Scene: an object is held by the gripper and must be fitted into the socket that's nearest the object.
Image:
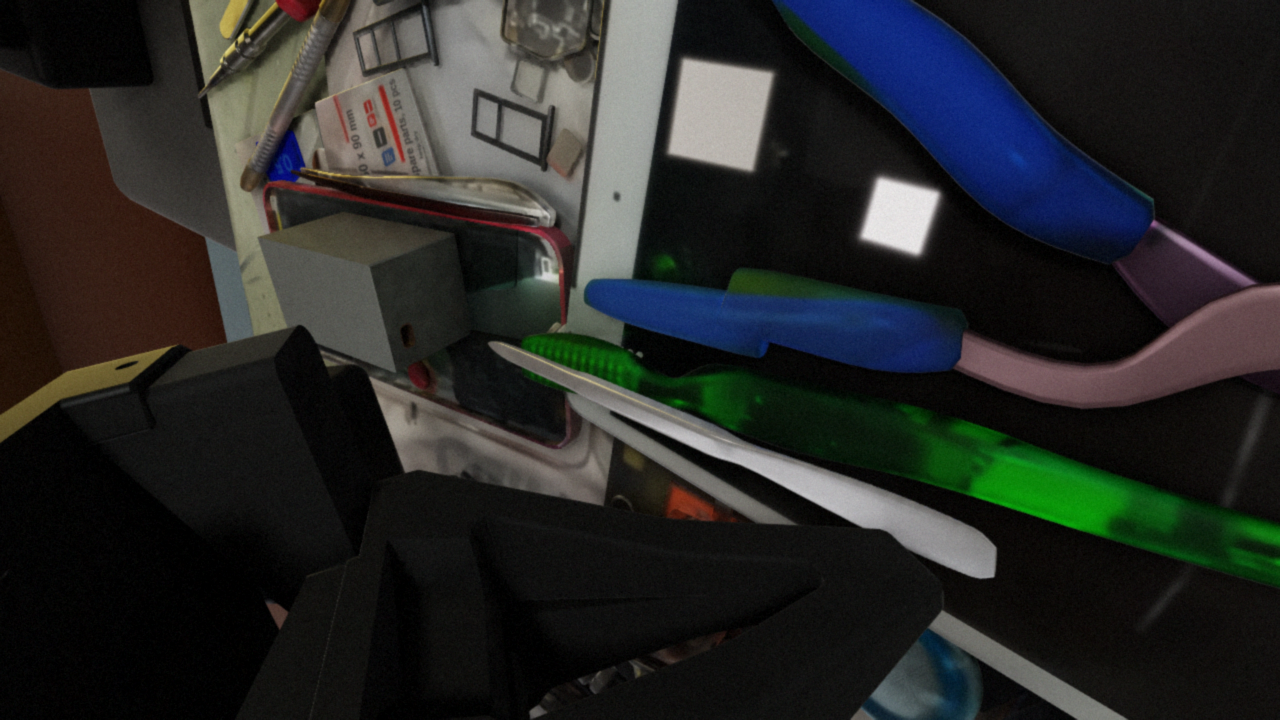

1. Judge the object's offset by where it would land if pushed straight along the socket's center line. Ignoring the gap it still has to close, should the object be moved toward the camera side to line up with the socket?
Yes

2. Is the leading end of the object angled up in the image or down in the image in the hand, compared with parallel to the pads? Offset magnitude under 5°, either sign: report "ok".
ok

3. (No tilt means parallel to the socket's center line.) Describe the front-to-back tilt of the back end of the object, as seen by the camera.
Leaning toward the camera

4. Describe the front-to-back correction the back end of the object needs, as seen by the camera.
Leaning away from the camera

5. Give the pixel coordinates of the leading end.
(488, 343)

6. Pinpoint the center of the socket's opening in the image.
(407, 335)

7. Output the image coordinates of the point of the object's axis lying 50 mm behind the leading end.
(580, 383)

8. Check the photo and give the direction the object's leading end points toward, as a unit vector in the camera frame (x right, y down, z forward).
[-0.62, -0.21, 0.75]

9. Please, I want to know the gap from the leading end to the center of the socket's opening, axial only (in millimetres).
30.6 mm

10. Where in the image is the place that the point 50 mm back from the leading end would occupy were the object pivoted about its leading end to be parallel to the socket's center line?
(622, 384)

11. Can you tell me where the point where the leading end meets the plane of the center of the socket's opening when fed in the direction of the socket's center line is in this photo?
(422, 323)
